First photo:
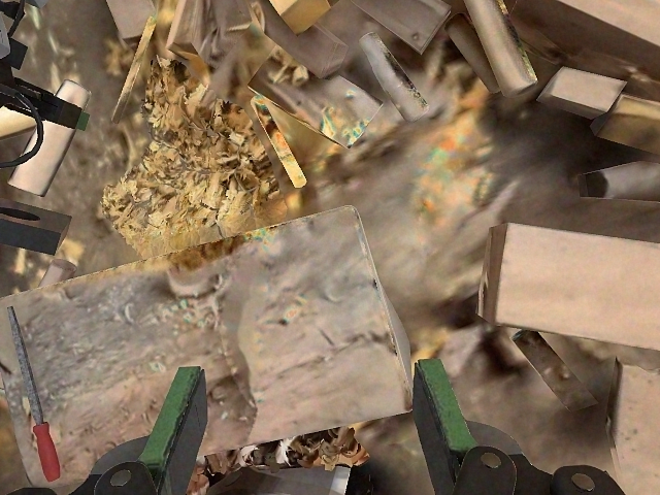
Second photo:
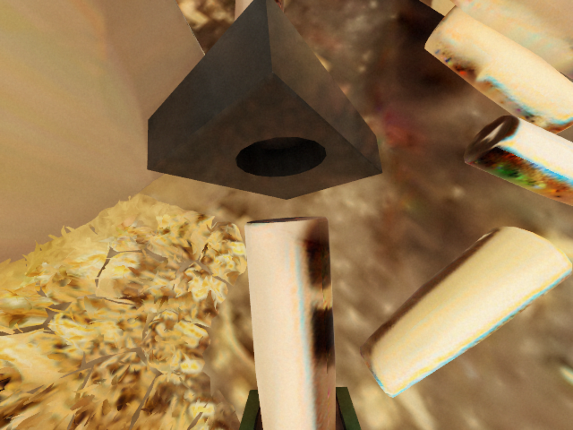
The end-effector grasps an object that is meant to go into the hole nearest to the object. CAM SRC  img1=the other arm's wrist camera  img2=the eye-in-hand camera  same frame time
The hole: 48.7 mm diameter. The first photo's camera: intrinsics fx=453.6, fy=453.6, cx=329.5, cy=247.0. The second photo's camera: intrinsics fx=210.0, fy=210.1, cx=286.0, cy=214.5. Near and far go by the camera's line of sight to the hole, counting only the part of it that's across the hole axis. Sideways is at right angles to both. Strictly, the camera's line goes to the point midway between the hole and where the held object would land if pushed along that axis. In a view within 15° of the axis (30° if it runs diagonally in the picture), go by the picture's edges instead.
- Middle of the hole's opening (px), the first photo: (18, 214)
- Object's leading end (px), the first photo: (25, 190)
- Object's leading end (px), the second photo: (286, 219)
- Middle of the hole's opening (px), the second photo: (281, 161)
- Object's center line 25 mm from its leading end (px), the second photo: (289, 266)
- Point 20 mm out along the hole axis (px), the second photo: (284, 196)
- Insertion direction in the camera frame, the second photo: [-0.09, -0.98, 0.17]
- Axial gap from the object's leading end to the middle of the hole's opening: 32 mm
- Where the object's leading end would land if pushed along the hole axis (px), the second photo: (280, 161)
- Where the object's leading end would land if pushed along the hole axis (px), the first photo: (19, 214)
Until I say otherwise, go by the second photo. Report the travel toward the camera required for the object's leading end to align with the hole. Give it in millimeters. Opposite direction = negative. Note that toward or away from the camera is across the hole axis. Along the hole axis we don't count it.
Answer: 1
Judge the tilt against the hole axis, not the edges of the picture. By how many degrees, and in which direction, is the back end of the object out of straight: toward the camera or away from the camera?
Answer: 11°, away from the camera
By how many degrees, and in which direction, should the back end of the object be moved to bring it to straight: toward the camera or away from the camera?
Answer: 11°, toward the camera
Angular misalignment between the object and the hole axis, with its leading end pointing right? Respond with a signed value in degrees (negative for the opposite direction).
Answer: 1
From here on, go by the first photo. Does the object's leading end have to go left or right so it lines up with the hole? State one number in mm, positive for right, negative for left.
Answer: -1
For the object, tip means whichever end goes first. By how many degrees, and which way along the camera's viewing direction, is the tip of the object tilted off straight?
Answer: 7° toward the camera
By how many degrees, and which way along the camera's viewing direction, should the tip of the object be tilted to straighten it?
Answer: 7° away from the camera
